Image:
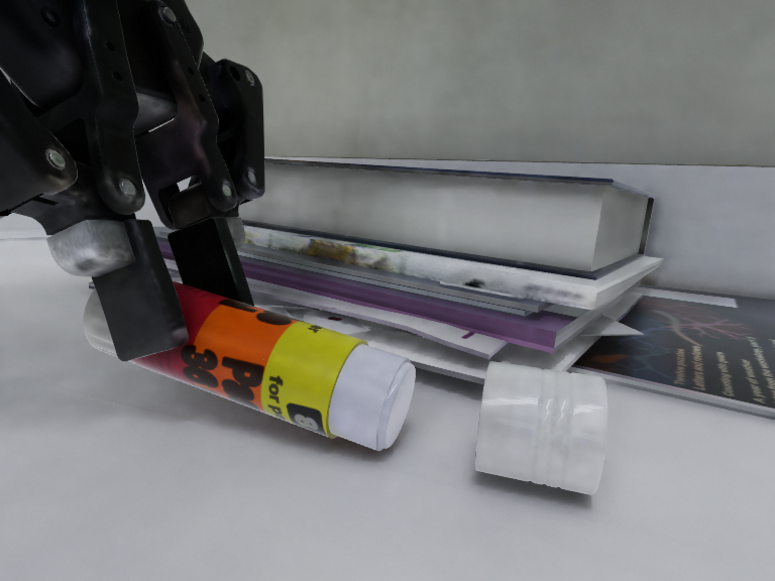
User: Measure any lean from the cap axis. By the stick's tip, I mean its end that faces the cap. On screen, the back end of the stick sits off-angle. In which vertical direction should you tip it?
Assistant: Down

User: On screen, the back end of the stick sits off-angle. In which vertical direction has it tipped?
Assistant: Up

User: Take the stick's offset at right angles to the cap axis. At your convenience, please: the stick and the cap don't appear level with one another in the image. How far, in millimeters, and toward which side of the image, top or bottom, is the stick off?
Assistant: Toward the bottom, 1.7 mm

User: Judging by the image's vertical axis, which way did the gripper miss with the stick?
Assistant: Down

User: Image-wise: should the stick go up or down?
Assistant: Up
